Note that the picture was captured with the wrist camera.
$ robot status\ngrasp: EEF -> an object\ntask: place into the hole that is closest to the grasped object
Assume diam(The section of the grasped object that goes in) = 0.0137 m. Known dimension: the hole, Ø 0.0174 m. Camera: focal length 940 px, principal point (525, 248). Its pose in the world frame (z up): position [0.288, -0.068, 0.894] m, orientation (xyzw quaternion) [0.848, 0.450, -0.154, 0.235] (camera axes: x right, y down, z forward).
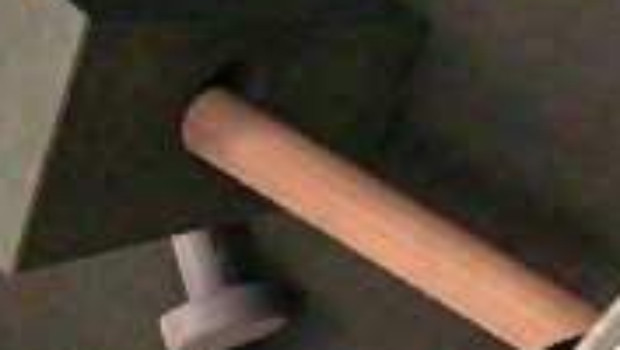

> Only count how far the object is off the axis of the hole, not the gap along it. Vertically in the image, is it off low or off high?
Low

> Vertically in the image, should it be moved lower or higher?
Higher

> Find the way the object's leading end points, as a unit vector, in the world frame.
[-0.89, -0.45, 0.12]

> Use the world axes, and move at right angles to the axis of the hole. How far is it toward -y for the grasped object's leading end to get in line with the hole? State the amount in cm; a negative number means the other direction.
-0.08

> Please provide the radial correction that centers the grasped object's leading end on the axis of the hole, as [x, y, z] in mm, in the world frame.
[-0.3, 0.8, -8.7]

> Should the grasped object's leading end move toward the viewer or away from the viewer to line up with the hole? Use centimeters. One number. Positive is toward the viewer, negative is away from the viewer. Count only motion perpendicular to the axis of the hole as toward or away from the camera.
-0.67

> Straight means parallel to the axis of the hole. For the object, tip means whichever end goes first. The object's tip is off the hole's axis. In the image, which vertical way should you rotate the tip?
Up

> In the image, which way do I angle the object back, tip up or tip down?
Tip up

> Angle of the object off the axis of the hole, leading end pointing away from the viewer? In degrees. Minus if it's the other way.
-3.7

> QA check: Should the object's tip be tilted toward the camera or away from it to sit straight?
The tip should be tilted 3.7° away from the camera.
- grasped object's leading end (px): (204, 115)
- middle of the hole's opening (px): (228, 97)
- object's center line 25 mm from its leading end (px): (312, 179)
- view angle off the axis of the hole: 55.9°
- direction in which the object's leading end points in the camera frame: [-0.85, -0.49, 0.18]
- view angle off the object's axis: 59.3°
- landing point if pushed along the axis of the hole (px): (193, 106)
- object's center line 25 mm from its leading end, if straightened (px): (299, 190)
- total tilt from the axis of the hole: 7.7°
